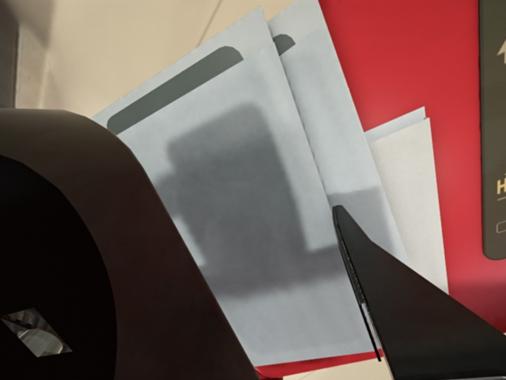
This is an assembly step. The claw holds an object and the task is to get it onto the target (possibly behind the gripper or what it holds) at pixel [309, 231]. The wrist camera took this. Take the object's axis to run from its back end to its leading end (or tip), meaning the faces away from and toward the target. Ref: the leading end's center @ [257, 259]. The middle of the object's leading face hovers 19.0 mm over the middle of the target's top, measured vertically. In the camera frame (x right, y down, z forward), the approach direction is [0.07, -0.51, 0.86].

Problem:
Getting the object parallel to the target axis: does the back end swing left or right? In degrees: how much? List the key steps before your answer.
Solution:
Leading end at [257, 259]
10 mm back along its center line: [254, 272]
If it were straight, that would be at [256, 271]
The difference has a component of 1.5 px left
At about 2.06 px/mm, that's 1.5 / 2.06 = 0.7 mm
Its back end leans asin(0.7 / 10) = 4° that way, so its leading end points right
=> Right, 4°
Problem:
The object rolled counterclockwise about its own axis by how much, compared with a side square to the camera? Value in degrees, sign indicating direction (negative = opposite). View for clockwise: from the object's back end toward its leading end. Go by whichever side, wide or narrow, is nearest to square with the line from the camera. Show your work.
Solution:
Across its leading end, its midline runs from [191, 278] to [339, 235]
Square to the camera, that would run from [178, 244] to [337, 274]
So it's rolled about 32° counterclockwise
=> 32
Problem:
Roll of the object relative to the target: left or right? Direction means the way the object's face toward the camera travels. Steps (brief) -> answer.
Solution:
Across its leading end, its midline runs from [191, 278] to [339, 235]
Matched to the target, that would run from [195, 283] to [335, 227]
So it's rolled about 6° right
=> Right
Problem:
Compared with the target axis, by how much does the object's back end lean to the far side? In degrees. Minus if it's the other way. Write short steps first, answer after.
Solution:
Leading end at [257, 259]
10 mm back along its center line: [254, 272]
If it were straight, that would be at [256, 271]
The difference has a component of 0.3 px to the far side
At about 1.64 px/mm, that's 0.3 / 1.64 = 0.2 mm
Its back end leans asin(0.2 / 10) = 1° that way, so its leading end points to the near side
=> 1
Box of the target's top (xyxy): [148, 3, 426, 341]
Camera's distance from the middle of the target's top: 14.4 cm
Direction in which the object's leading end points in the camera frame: [0.14, -0.53, 0.84]
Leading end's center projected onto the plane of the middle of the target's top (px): [258, 239]
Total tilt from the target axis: 4°
